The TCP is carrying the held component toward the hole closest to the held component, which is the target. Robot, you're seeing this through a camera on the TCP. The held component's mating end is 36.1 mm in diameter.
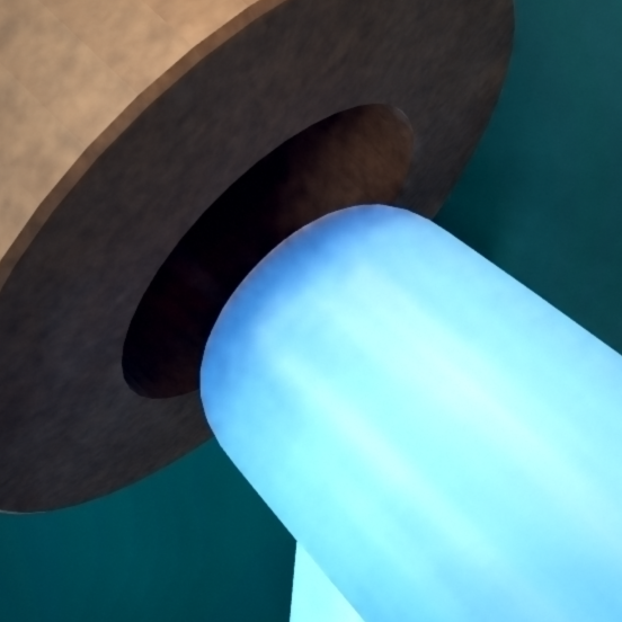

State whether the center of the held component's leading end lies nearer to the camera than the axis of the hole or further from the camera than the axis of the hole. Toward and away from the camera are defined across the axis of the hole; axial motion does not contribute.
Nearer

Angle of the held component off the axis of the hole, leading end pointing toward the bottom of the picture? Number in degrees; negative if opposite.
1

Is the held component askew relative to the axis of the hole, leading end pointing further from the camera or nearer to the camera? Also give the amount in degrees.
Nearer, 1 degree

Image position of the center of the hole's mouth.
(280, 259)

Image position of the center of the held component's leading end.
(271, 279)

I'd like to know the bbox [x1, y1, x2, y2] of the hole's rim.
[122, 104, 413, 398]

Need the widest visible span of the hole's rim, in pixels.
387 px

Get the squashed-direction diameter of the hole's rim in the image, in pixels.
145 px

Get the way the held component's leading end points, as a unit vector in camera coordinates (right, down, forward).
[-0.73, -0.65, 0.19]

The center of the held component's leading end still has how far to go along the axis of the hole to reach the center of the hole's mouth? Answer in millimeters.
2 mm

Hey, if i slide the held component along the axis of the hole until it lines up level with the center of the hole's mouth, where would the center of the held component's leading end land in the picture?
(259, 267)

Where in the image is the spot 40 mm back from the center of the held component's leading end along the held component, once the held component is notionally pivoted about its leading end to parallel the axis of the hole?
(558, 556)
